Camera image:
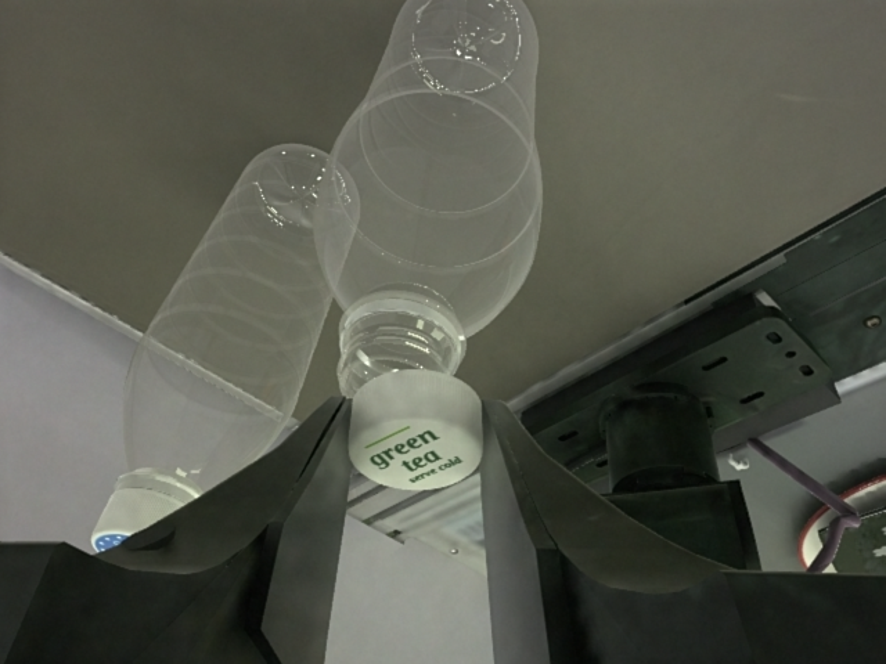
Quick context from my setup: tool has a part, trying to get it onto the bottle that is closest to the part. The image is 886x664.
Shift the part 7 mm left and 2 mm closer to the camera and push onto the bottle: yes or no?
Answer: No. Tilt the part's back end 7 degrees left, pivoting on its leading end. Then make that move, and slide it straight on.
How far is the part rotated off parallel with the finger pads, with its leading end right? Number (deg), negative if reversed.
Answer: 0
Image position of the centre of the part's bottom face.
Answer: (416, 411)
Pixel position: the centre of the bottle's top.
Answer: (391, 391)
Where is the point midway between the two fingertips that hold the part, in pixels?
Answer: (416, 393)
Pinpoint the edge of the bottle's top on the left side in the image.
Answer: (338, 381)
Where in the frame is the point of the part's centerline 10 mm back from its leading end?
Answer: (415, 447)
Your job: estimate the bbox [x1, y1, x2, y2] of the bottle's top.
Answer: [339, 355, 443, 424]
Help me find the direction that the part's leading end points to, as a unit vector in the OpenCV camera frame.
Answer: [0.00, -0.72, 0.70]
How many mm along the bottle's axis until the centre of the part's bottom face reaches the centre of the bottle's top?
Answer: 3 mm
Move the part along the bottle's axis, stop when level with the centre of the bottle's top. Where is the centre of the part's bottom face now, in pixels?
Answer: (418, 401)
